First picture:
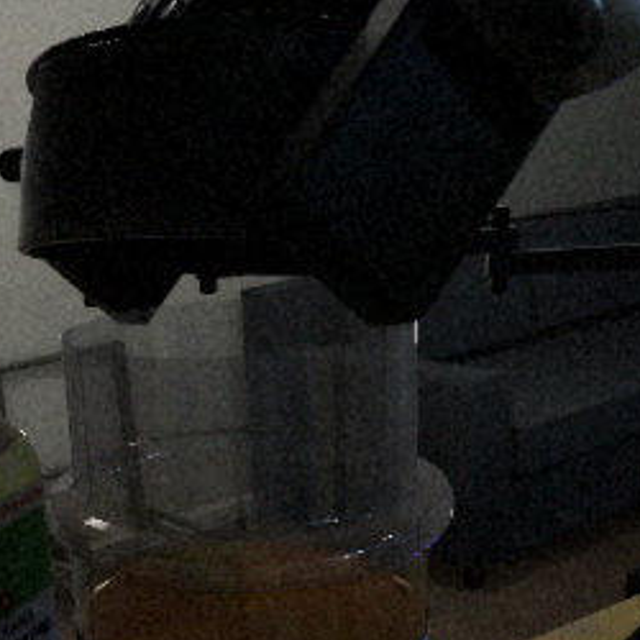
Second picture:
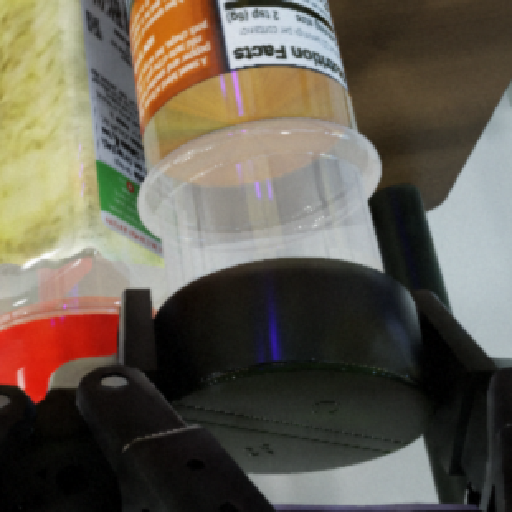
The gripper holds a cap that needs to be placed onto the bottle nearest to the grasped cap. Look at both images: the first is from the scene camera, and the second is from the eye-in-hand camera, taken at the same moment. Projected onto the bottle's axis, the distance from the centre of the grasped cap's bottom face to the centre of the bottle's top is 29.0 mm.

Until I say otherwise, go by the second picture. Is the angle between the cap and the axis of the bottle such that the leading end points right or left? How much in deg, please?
4 degrees right
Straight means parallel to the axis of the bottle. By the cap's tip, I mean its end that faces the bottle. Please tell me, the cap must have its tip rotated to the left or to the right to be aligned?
To the left.
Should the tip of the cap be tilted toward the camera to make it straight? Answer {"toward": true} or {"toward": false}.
{"toward": true}
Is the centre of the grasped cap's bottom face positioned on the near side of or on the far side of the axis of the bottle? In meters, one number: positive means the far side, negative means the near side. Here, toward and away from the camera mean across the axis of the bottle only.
0.0003
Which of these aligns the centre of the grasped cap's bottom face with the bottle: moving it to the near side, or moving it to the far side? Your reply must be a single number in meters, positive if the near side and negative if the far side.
0.0003
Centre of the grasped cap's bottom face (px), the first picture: (227, 260)
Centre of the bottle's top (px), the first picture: (240, 472)
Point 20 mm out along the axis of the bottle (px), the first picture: (234, 328)
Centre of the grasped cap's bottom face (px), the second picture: (280, 329)
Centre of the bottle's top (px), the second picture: (260, 206)
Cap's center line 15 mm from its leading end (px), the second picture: (287, 394)
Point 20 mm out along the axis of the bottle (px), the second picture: (275, 289)
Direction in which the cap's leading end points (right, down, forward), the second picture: [0.00, -0.85, 0.52]
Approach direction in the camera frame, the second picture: [-0.11, -0.93, 0.36]
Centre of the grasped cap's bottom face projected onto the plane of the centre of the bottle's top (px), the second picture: (258, 207)
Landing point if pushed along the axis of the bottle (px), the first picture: (236, 472)
